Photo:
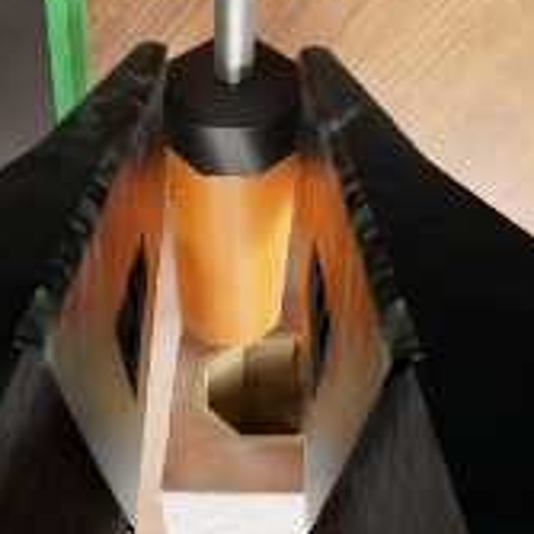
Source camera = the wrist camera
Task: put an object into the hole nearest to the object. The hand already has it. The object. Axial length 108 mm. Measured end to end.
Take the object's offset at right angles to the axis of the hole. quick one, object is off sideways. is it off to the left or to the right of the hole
to the left

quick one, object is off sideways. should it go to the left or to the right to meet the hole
to the right

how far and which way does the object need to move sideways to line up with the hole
7.5 mm right

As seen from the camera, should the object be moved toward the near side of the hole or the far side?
near

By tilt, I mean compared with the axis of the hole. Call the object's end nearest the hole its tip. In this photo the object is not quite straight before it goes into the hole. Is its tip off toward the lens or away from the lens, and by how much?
Away from the lens, 11°

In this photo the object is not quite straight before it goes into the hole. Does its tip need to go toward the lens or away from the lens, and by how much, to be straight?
Toward the lens, 11°
